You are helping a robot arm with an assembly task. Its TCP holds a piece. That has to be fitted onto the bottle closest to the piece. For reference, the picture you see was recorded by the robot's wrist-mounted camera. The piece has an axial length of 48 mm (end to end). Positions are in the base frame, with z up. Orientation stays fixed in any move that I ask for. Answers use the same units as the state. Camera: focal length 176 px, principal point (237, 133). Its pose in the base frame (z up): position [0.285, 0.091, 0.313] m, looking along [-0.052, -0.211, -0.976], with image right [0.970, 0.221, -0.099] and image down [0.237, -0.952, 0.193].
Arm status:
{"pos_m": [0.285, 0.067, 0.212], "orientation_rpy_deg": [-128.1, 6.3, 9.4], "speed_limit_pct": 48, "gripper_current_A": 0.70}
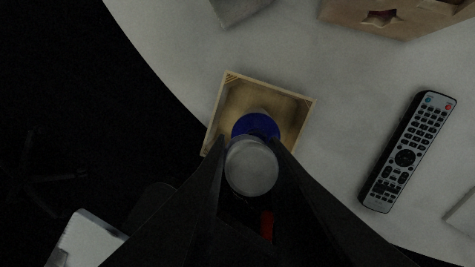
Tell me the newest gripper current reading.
0.70 A
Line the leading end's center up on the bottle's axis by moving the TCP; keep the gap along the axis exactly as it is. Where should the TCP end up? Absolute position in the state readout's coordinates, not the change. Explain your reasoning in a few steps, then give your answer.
Now at [0.285, 0.067, 0.212]
Move by [0.007, 0.001, 0.000]
x: 0.285 + 0.007 = 0.292
y: 0.067 + 0.001 = 0.068
z: 0.212 + 0.000 = 0.212
So: [0.292, 0.068, 0.212]
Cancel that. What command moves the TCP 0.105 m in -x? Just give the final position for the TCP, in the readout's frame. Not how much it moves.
[0.180, 0.067, 0.212]
